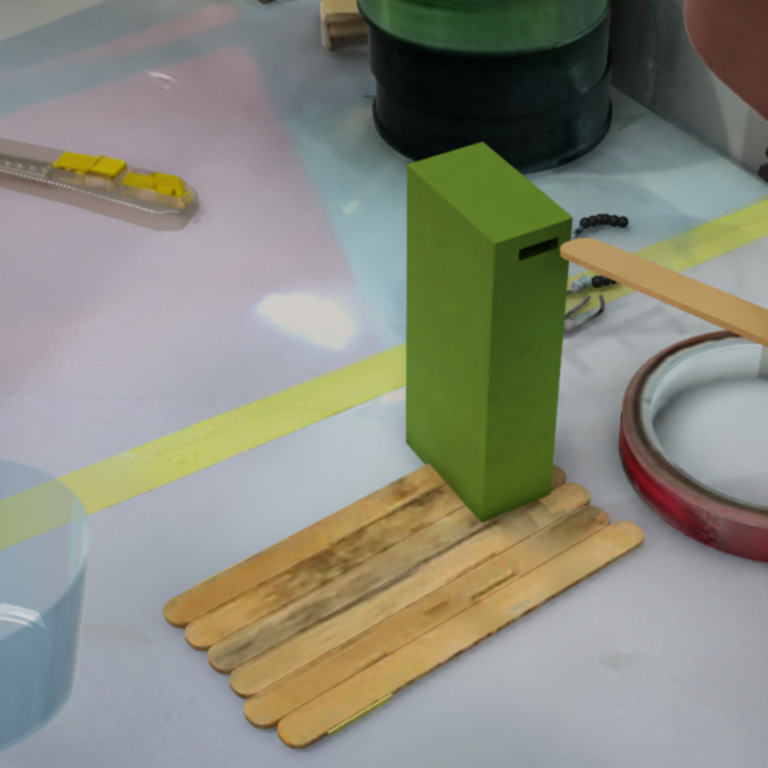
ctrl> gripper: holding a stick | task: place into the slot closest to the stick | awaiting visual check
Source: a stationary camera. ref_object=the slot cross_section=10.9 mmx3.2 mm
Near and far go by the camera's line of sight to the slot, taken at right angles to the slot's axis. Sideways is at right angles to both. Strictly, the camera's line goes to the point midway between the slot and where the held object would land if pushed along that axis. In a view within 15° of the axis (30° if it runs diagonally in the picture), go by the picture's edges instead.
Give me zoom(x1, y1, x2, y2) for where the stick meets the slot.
zoom(450, 90, 700, 340)
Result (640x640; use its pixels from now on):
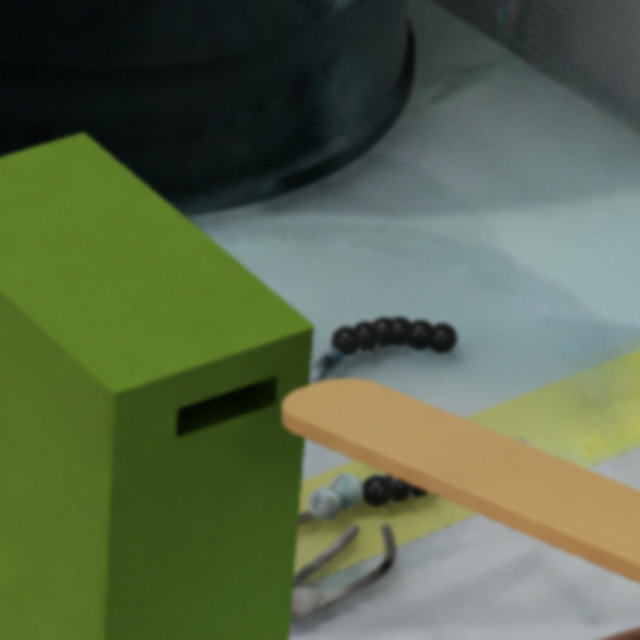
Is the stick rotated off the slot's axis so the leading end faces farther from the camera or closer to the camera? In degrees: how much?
7 degrees farther
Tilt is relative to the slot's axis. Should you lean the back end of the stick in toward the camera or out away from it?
away
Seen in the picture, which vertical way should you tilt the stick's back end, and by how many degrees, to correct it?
Down, 12°
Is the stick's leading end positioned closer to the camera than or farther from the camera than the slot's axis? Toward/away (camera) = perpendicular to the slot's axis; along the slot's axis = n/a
closer
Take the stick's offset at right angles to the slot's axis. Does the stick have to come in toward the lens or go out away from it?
out
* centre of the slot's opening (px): x=226, y=406
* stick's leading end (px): x=305, y=395
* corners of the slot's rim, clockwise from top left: x=177, y=408, x=277, y=375, x=275, y=404, x=175, y=437
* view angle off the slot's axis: 48 degrees
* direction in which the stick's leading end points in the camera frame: [-0.54, -0.33, 0.78]
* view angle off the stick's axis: 43 degrees
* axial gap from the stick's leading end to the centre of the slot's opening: 13.6 mm
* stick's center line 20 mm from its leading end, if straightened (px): x=440, y=510
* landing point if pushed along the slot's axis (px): x=220, y=322
